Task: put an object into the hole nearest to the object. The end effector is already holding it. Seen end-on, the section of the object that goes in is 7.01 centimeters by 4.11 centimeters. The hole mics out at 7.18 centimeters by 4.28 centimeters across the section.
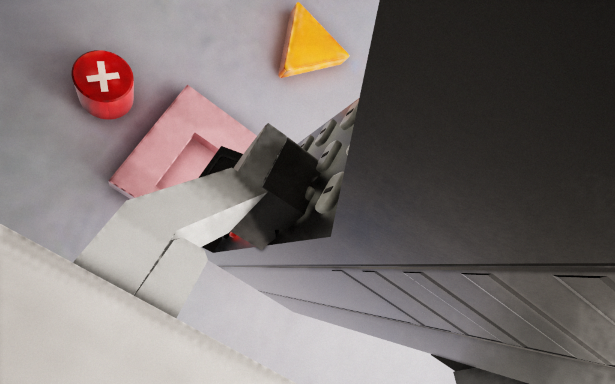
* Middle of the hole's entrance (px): (223, 191)
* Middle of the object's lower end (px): (254, 235)
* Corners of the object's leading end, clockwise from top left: (215, 157), (332, 237), (293, 312), (162, 232)
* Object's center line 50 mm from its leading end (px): (293, 225)
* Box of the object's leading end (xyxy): [162, 157, 332, 312]
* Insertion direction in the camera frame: [-0.41, 0.16, 0.90]
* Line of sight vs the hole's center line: 15°
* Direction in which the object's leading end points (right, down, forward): [-0.39, 0.17, 0.90]
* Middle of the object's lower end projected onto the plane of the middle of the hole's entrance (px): (223, 241)
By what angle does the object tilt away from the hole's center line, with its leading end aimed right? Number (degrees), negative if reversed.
1
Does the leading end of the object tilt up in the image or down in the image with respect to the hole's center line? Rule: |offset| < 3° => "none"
none
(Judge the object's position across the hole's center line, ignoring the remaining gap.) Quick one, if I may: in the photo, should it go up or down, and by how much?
Up, 32.0 mm
